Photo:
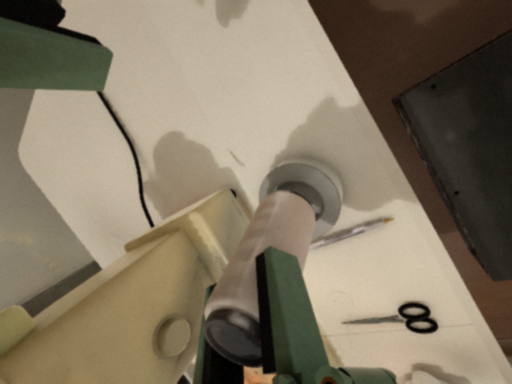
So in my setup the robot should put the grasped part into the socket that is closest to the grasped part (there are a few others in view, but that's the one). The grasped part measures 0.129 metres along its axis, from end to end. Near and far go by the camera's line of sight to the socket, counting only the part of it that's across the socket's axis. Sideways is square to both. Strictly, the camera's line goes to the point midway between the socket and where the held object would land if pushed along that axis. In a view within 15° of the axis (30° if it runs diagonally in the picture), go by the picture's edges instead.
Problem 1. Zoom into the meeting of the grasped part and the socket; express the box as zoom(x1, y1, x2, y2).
zoom(140, 150, 370, 380)
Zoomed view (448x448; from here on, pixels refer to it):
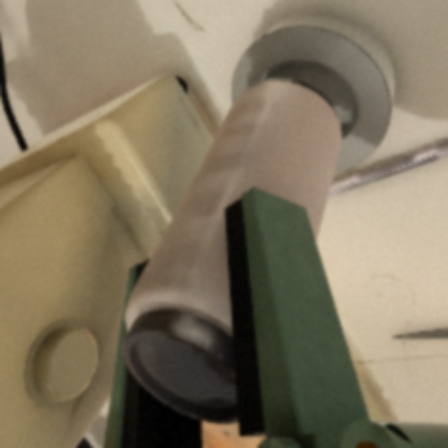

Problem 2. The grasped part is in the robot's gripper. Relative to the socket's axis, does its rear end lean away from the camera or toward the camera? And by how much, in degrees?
1° away
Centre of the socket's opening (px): [304, 104]
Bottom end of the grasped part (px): [286, 120]
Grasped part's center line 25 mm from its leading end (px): [275, 147]
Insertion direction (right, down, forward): [0.39, -0.36, 0.85]
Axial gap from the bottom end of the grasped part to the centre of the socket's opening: 24.1 mm
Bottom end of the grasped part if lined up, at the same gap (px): [294, 123]
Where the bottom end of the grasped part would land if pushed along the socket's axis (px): [297, 102]
